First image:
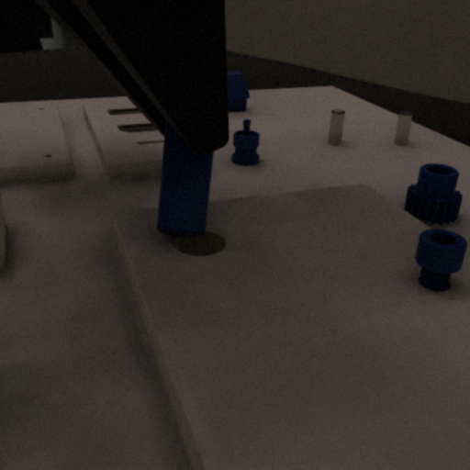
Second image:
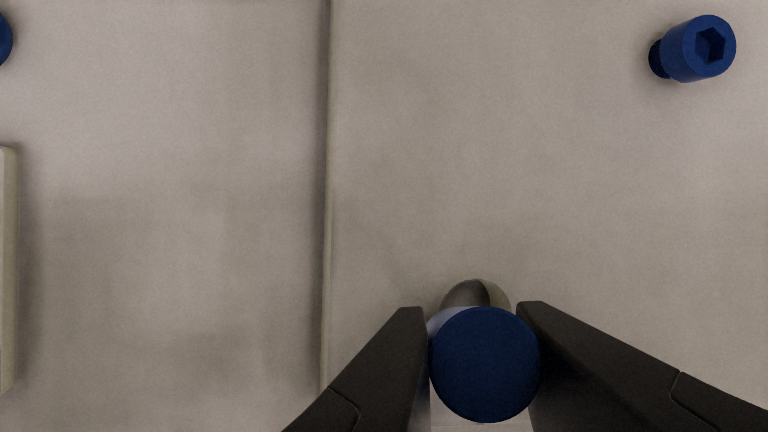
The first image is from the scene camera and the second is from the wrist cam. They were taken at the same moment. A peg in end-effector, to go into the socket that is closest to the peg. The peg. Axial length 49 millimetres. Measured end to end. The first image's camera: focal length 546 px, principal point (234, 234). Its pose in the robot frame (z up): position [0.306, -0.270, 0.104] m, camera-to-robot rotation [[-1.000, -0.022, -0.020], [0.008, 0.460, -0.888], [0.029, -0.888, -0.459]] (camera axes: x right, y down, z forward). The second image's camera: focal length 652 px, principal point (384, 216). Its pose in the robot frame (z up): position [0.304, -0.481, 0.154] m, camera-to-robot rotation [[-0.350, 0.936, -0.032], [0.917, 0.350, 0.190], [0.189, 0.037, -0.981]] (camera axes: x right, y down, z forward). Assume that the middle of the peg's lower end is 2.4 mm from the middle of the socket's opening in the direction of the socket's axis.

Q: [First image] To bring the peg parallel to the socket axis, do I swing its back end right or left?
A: left

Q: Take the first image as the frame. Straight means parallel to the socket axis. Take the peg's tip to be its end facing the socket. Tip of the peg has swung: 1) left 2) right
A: 1

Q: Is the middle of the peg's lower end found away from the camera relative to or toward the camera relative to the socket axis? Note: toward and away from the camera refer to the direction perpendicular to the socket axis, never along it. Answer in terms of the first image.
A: away

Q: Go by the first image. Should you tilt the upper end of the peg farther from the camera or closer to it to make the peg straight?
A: closer

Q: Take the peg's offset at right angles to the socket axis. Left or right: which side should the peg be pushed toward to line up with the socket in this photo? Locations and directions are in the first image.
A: right
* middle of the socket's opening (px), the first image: (200, 242)
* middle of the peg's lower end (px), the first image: (180, 232)
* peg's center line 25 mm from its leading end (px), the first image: (188, 156)
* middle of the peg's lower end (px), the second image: (458, 344)
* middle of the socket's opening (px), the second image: (475, 317)
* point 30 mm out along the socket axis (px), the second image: (532, 350)
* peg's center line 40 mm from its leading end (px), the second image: (479, 359)
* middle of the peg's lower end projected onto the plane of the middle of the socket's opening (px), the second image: (454, 342)
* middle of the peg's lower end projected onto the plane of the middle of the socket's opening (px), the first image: (181, 238)
